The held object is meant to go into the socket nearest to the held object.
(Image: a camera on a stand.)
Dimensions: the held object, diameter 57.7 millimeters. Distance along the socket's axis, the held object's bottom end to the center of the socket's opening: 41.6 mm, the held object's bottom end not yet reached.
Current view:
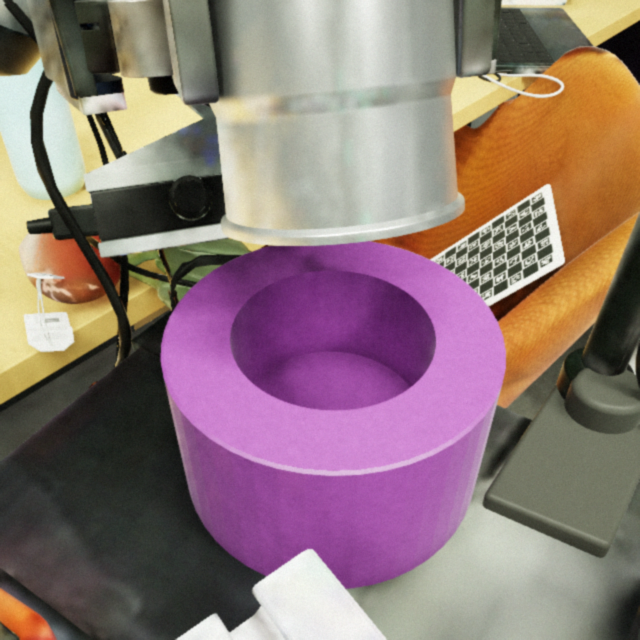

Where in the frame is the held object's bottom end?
(341, 214)

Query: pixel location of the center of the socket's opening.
(332, 332)

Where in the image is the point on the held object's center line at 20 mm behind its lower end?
(334, 128)

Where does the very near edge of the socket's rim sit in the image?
(330, 410)

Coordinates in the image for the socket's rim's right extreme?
(435, 334)

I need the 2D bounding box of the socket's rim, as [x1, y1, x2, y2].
[230, 270, 435, 410]

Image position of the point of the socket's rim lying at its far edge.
(334, 270)

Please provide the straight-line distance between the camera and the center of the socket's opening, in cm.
18.7 cm

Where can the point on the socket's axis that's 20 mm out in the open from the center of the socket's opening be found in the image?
(333, 276)

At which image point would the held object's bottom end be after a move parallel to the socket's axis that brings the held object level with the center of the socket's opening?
(338, 341)

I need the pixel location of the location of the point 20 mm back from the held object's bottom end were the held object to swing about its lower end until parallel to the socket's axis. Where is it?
(344, 136)

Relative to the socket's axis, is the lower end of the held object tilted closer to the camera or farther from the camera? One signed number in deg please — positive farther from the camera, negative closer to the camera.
-20

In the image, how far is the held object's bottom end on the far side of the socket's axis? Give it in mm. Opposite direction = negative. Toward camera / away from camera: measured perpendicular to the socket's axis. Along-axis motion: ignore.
-4

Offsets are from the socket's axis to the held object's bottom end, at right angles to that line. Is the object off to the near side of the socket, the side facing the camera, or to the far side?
near

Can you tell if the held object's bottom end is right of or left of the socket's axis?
Right
